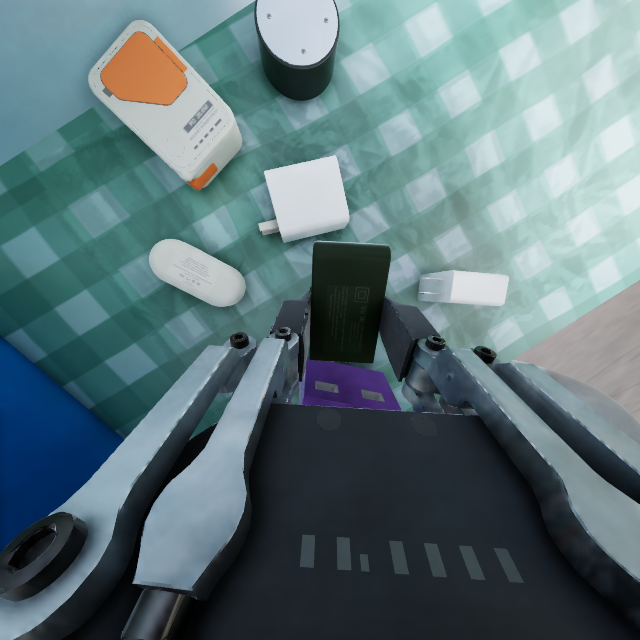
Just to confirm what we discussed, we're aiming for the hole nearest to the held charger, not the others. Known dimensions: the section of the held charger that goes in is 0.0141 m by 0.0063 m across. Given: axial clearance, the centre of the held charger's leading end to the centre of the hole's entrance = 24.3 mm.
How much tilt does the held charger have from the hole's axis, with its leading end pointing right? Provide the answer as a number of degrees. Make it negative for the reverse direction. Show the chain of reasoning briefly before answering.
Leading end at (336, 360)
50 mm back along its center line: (342, 292)
If it were straight, that would be at (359, 295)
The difference has a component of 17.0 px left
At about 1.6 px/mm, that's 17.0 / 1.6 = 10.6 mm
Its tail end leans asin(10.6 / 50) = 12° that way, so its leading end points right
Final answer: 12
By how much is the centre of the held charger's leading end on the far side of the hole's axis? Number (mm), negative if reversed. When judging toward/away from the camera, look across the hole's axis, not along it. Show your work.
Leading end at (336, 360), hole at (326, 386)
Gap along the axis ≈ 24.3 mm
Pushed straight in, it lands at (327, 385)
Its miss has a component of 1.0 px away from the camera
Scale that way ≈ 0.86 px/mm
Offset = 1.0 / 0.86 = 1.2 mm
Final answer: 1.2
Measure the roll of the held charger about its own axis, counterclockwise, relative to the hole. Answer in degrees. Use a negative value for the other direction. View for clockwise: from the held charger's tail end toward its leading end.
-3
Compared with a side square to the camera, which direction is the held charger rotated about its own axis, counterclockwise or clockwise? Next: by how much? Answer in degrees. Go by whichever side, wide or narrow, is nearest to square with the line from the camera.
counterclockwise, 6 degrees
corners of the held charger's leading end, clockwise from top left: (326, 357), (345, 358), (346, 363), (326, 362)
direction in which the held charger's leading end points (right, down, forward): [-0.05, 0.93, 0.37]
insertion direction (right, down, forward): [-0.26, 0.89, 0.38]
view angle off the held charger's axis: 58 degrees
